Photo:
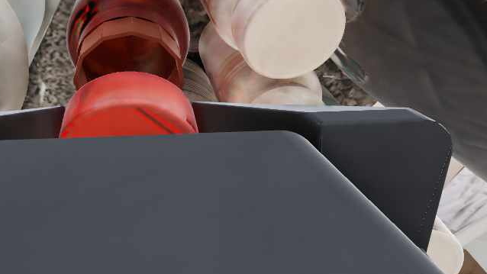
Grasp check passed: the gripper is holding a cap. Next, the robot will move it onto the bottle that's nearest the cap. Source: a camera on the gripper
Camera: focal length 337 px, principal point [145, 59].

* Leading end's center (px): [129, 122]
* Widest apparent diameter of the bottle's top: 110 px
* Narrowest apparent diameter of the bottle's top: 91 px
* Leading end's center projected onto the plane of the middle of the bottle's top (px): [129, 106]
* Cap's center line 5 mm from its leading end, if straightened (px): [129, 131]
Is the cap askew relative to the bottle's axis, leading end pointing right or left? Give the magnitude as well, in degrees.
0 degrees
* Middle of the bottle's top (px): [129, 82]
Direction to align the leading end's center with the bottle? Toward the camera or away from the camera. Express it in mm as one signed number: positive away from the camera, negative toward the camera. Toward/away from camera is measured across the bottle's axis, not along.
-11.5
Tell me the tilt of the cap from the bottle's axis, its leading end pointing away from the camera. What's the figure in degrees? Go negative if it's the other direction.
-3
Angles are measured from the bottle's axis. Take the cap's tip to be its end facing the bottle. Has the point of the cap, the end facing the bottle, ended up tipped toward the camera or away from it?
Toward the camera
